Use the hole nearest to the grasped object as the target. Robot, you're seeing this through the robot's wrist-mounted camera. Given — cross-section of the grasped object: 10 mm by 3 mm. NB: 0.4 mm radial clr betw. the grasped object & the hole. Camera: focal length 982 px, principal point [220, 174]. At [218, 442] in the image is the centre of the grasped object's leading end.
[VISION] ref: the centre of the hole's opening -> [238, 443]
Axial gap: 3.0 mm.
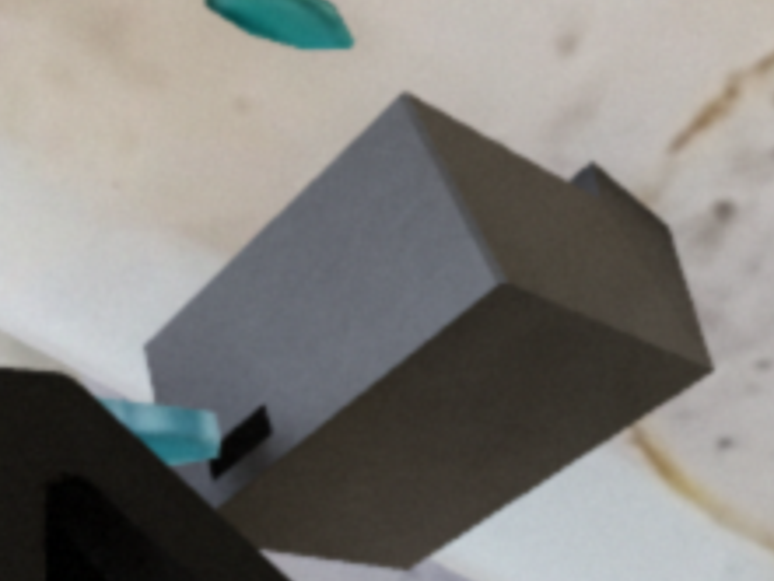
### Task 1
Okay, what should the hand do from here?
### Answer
Tilt the grasped object's rear end 6° toward the top of the picture, pivoting on its leading end. Roll it 2° anticlockwise, as seen from its rear end. Then slide it straight in.
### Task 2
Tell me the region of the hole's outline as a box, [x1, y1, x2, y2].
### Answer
[205, 402, 273, 482]
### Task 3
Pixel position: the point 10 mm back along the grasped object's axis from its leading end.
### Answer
[145, 436]
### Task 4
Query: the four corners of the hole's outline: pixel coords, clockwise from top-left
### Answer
[205, 452], [264, 402], [273, 433], [212, 482]
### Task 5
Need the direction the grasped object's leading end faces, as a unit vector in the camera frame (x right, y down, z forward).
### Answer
[0.77, 0.22, 0.60]
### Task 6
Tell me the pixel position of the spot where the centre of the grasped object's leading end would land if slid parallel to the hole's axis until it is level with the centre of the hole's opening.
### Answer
[238, 446]
